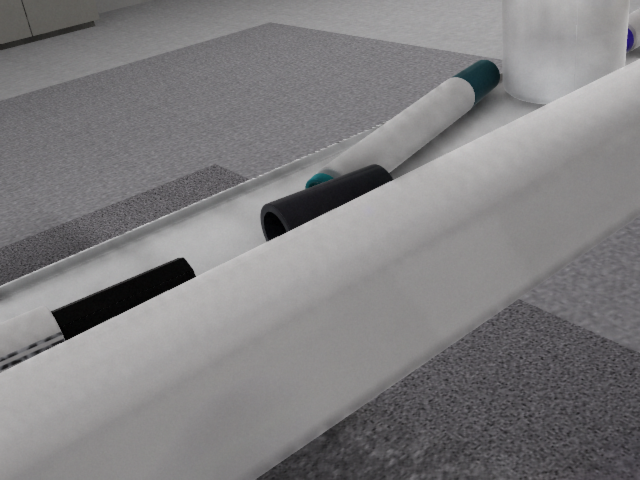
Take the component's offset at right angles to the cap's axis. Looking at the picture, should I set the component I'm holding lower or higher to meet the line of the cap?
higher
